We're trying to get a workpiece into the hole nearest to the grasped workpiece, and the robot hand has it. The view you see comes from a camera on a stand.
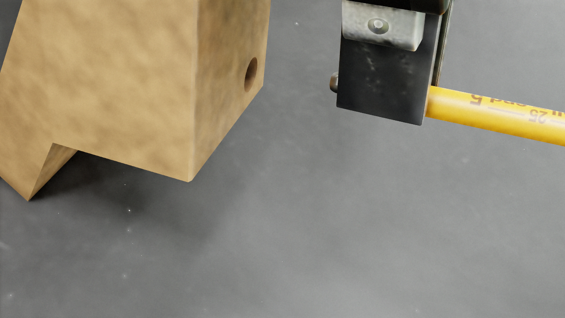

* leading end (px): (331, 81)
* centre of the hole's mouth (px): (250, 74)
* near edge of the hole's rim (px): (245, 73)
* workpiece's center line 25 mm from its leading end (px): (429, 101)
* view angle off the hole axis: 74°
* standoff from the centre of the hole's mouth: 21.4 mm
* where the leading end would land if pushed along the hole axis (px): (252, 61)
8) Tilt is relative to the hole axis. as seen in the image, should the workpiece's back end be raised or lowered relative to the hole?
it should be lowered.
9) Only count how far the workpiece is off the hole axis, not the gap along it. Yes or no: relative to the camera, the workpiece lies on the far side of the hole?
No
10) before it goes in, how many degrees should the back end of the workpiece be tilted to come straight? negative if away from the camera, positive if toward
-2°
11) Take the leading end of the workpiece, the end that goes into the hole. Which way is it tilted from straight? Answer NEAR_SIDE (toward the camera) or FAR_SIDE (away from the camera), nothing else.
FAR_SIDE
